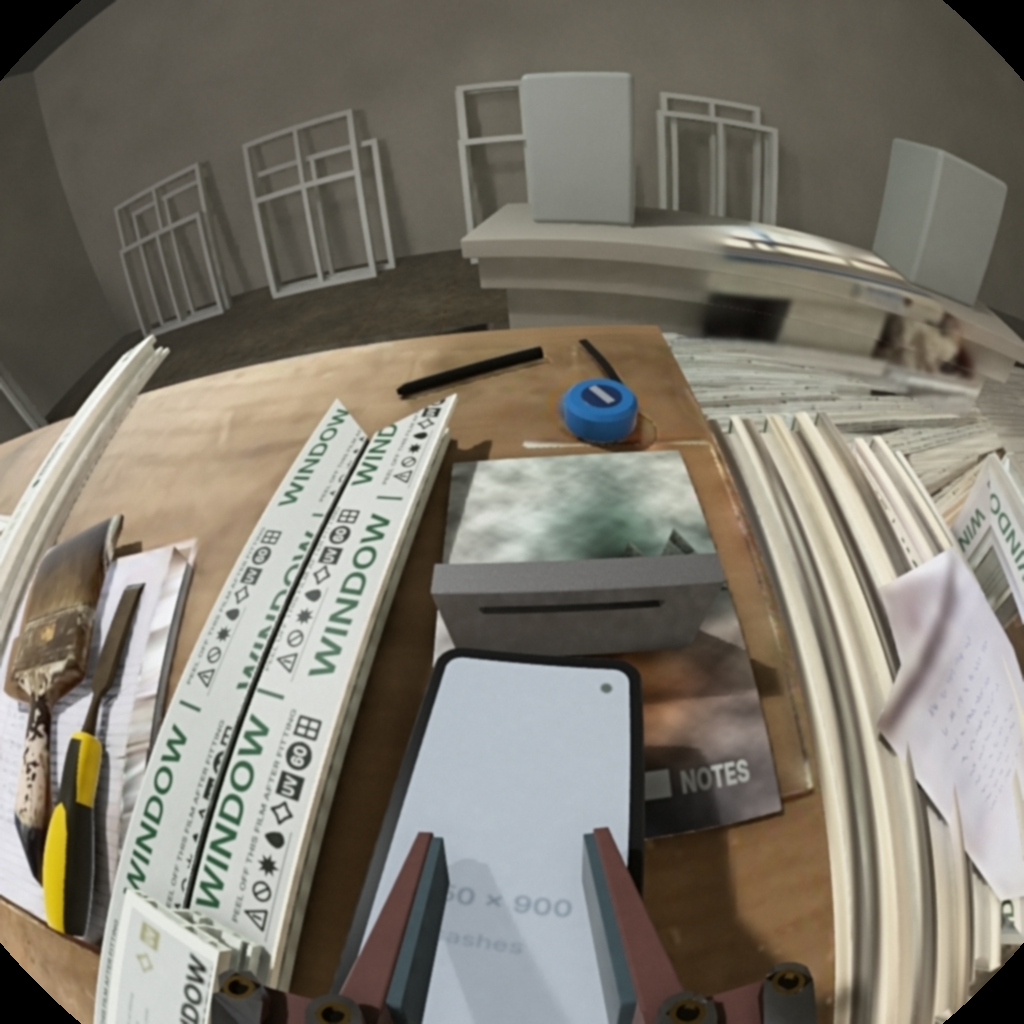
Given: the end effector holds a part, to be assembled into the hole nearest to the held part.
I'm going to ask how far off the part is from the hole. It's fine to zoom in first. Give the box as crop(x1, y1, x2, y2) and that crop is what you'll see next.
crop(200, 420, 800, 1020)
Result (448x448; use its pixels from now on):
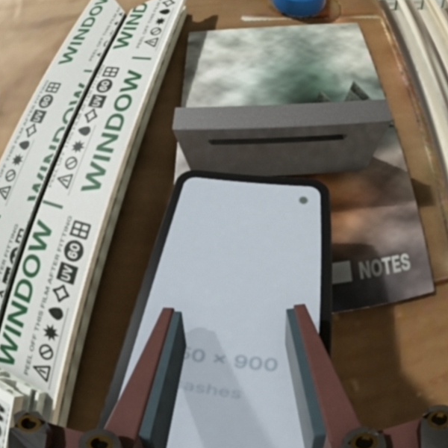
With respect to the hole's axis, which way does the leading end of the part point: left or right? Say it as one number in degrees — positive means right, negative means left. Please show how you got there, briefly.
Leading end at [253, 177]
50 mm back along its center line: [241, 258]
If it were straight, that would be at [253, 266]
The difference has a component of 11.0 px left
At about 2.1 px/mm, that's 11.0 / 2.1 = 5.2 mm
Its tail end leans asin(5.2 / 50) = 6° that way, so its leading end points right
Answer: 6
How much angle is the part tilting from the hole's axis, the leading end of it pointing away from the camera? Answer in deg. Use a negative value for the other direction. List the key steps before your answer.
If it were straight, the part would be seen about 67° from end-on
It's seen about 52° from end-on
Its tail end leans 67 - 52 = 15° toward the camera, so its leading end points away from the camera
Answer: 15
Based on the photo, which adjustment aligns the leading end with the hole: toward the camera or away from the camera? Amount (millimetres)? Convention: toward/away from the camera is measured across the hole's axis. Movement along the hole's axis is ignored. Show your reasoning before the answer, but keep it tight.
Leading end at [253, 177], hole at [278, 140]
Gap along the axis ≈ 25.2 mm
Pushed straight in, it lands at [252, 138]
Its miss has a component of 3.5 px toward the camera
Scale that way ≈ 0.82 px/mm
Offset = 3.5 / 0.82 = 4.3 mm
Answer: away, 4.3 mm
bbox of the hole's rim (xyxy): [207, 133, 348, 145]
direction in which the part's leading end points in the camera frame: [0.15, -0.55, 0.82]
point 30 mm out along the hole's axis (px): [281, 186]
